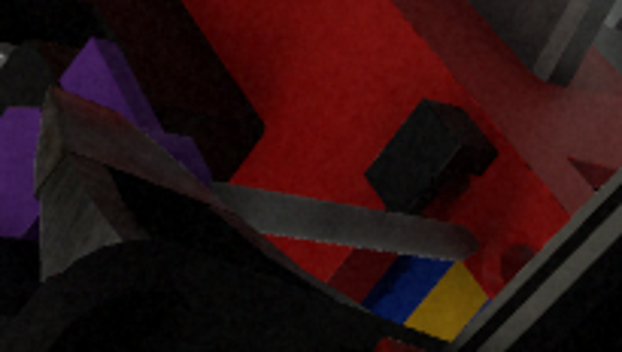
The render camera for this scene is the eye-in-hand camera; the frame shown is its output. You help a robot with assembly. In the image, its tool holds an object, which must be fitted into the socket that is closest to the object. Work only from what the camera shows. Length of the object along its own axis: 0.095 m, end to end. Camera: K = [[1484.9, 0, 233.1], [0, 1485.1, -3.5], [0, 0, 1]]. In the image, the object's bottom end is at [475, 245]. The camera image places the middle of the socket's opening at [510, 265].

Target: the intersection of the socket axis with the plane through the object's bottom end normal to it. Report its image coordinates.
[506, 264]

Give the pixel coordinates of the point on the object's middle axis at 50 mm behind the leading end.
[266, 212]

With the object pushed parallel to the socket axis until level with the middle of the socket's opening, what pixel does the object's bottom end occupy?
[480, 246]

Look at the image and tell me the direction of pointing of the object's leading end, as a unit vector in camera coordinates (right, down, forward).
[0.71, 0.21, 0.68]

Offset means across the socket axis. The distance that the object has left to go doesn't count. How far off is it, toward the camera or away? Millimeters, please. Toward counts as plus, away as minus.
-6.6 mm

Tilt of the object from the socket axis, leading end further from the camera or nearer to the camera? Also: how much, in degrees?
further, 1.3°
